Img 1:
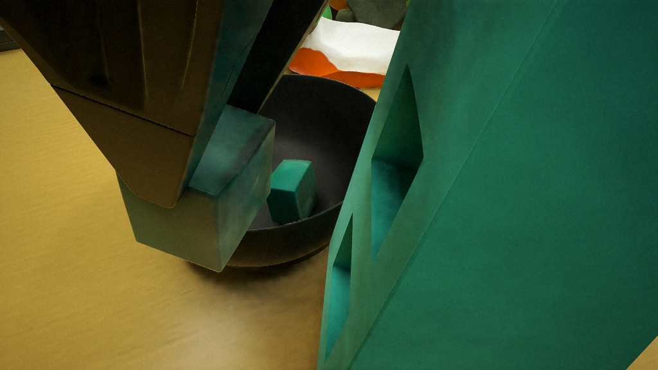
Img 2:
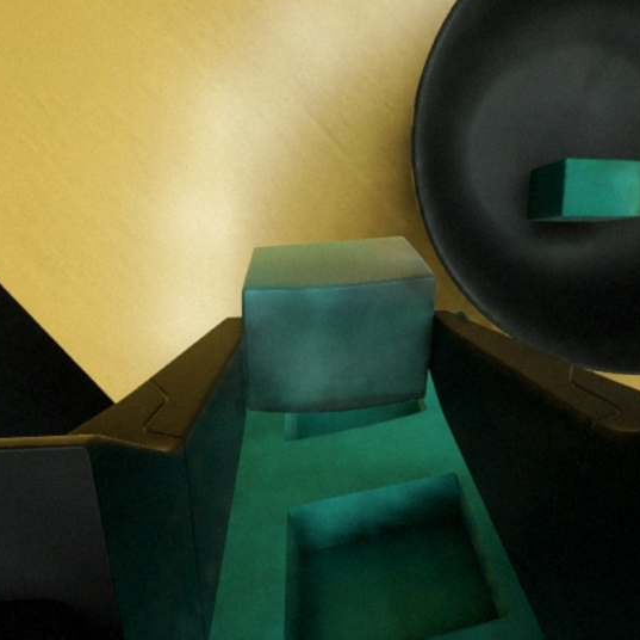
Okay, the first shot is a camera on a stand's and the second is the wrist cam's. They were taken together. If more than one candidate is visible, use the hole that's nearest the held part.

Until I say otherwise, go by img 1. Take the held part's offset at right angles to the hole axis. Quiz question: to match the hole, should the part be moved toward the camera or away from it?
Toward it
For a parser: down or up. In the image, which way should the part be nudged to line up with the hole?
up
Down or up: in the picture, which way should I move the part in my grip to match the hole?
up
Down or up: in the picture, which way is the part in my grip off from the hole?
down
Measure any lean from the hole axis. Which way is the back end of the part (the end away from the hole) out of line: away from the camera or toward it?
Away from the camera
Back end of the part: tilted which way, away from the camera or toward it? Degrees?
Away from the camera, 10°
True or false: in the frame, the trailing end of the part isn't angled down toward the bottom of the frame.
True
